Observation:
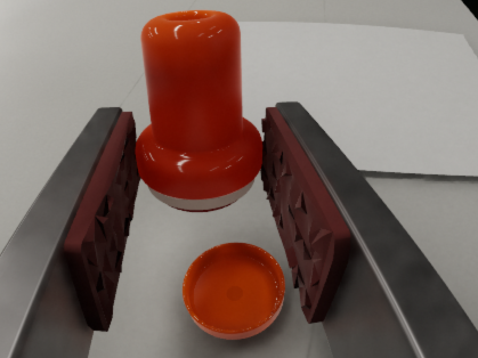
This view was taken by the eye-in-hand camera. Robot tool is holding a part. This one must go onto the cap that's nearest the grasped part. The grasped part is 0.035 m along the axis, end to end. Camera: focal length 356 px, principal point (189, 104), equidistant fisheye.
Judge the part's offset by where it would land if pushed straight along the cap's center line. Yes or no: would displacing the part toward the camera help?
Yes

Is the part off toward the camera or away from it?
away

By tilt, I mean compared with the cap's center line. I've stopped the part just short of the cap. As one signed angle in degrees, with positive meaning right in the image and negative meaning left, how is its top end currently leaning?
7°

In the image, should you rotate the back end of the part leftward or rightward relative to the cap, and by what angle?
Leftward, 7°

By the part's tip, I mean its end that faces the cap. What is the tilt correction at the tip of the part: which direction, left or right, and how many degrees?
Right, 7°

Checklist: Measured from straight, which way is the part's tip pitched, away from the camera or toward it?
The tip is pitched 13° toward the camera.

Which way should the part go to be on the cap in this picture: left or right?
right

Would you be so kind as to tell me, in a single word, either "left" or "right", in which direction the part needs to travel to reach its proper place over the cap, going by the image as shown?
right

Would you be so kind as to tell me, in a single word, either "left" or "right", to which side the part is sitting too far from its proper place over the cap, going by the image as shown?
left
